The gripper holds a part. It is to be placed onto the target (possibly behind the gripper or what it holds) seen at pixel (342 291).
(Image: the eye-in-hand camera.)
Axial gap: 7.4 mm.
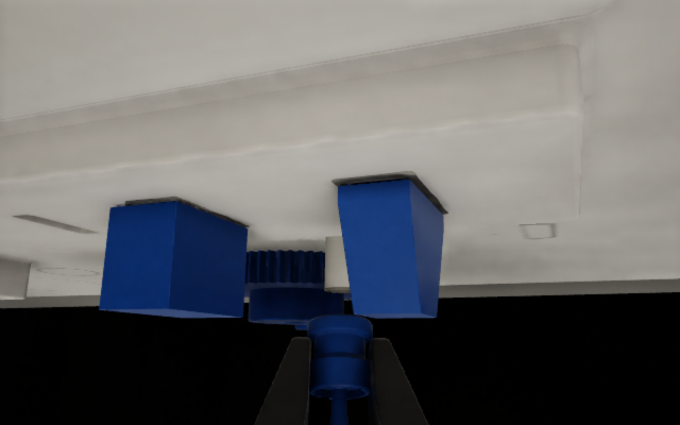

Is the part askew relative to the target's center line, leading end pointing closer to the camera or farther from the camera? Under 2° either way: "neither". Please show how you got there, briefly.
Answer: If it were straight, the part would be seen about 87° from end-on
It's seen about 72° from end-on
Its rear end leans 87 - 72 = 15° closer to the camera, so its leading end points farther from the camera
Answer: Farther
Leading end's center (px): (340, 323)
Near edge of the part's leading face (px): (340, 313)
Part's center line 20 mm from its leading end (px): (339, 417)
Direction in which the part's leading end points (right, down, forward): [0.01, -0.87, 0.48]
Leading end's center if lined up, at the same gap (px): (342, 324)
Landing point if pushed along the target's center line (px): (340, 290)
